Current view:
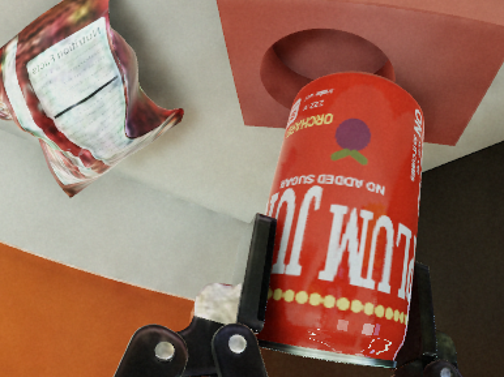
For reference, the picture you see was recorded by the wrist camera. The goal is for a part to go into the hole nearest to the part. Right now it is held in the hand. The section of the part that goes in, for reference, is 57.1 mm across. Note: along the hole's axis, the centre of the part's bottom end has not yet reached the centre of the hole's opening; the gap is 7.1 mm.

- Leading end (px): [359, 107]
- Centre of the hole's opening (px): [326, 79]
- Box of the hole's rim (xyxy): [260, 28, 394, 119]
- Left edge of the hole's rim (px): [260, 75]
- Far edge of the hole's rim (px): [325, 119]
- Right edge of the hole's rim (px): [394, 85]
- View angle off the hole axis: 48°
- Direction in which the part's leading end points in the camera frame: [0.15, -0.91, 0.39]
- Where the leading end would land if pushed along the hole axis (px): [360, 95]
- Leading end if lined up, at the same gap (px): [325, 92]
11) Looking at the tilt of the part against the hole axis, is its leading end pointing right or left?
Right
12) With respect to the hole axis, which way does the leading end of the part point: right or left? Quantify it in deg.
Right, 5°
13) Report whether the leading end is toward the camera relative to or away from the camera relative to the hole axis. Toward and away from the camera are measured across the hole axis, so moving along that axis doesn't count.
Away
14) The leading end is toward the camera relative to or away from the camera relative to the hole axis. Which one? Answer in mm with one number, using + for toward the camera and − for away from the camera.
-9
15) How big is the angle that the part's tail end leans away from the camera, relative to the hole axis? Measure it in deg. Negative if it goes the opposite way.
1
